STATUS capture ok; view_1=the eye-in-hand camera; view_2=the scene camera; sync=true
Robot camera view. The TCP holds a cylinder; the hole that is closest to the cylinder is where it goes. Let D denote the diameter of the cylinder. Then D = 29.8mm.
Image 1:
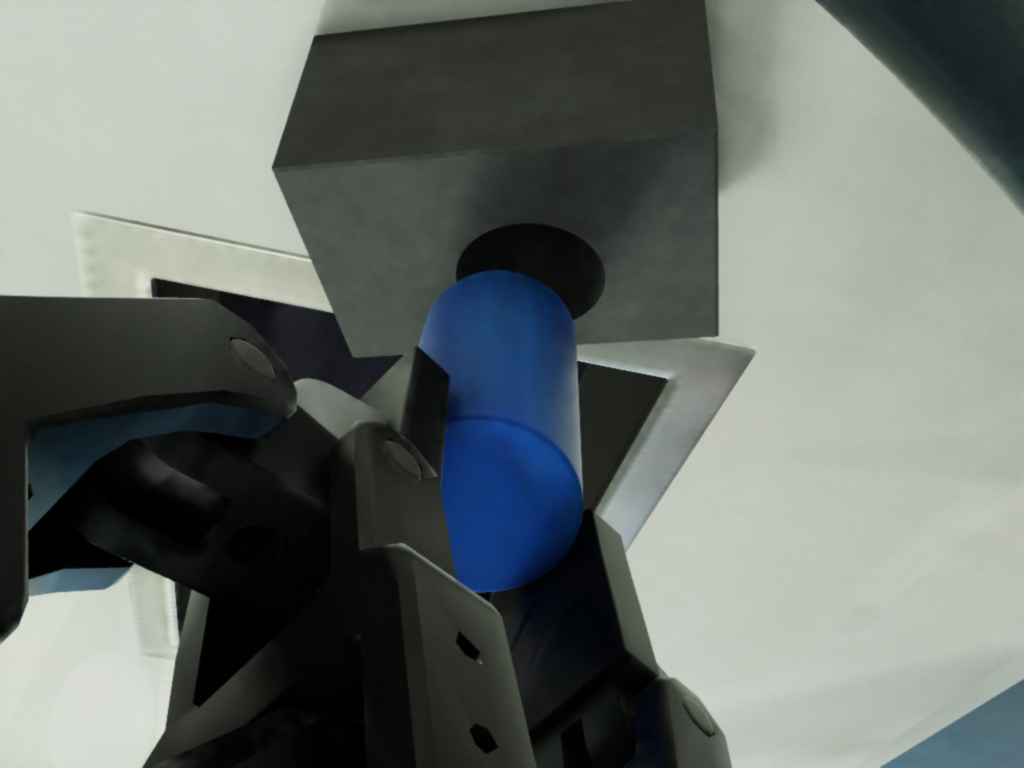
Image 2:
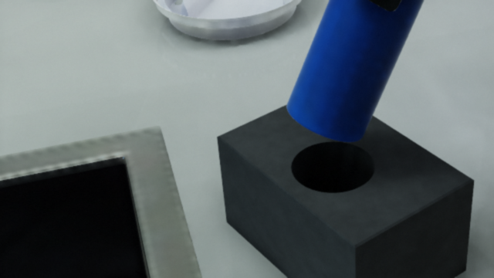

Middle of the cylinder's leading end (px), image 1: [499, 341]
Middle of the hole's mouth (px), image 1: [530, 278]
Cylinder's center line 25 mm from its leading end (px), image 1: [493, 397]
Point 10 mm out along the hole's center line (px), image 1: [527, 314]
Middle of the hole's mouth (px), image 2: [332, 166]
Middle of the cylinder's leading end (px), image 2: [324, 121]
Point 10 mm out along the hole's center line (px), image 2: [332, 144]
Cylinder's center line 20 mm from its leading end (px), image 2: [345, 72]
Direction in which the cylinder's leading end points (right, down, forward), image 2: [-0.34, 0.85, 0.40]
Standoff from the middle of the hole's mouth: 17.2 mm
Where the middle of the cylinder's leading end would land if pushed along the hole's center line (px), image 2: [325, 159]
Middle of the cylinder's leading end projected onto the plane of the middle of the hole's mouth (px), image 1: [505, 278]

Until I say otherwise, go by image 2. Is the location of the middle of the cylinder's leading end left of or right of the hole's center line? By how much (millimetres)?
2.6 mm left

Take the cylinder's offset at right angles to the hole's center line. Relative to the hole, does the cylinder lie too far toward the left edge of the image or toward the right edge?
It lies too far toward the left edge.

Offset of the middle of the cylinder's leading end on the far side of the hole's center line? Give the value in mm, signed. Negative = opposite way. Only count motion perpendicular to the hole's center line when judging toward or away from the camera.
4.4

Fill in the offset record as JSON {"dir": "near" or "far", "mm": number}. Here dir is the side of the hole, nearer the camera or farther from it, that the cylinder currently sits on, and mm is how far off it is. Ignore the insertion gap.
{"dir": "far", "mm": 4.4}

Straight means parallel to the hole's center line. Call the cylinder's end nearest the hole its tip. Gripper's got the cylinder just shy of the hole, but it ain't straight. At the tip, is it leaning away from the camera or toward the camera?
Toward

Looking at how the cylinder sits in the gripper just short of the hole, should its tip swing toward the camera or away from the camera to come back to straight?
Its tip should swing 12° away from the camera.

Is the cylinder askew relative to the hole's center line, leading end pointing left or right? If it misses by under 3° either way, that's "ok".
Left
